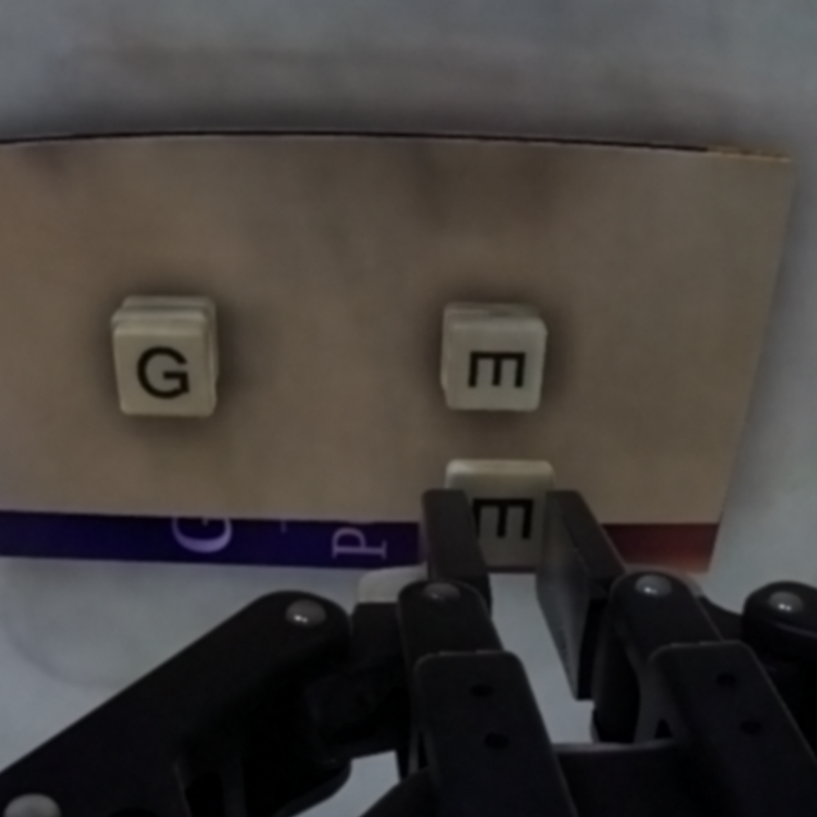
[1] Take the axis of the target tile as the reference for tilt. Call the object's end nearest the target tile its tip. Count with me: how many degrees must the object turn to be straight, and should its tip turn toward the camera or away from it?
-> 11.7 degrees, toward the camera.
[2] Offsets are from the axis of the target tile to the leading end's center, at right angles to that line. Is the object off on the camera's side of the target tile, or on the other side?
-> the other side
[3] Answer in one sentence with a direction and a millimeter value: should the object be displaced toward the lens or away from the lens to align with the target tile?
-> It should be displaced 14 mm toward the lens.
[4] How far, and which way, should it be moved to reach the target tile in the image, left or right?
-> 5 mm right
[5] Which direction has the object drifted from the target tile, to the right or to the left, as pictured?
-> It has drifted to the left.
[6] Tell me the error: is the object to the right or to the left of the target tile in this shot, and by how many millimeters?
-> To the left, 5 millimeters
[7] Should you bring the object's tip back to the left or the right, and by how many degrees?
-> The right, 4.5°
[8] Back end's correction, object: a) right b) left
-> b
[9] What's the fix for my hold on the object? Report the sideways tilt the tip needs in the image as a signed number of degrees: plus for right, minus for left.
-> 4.5°
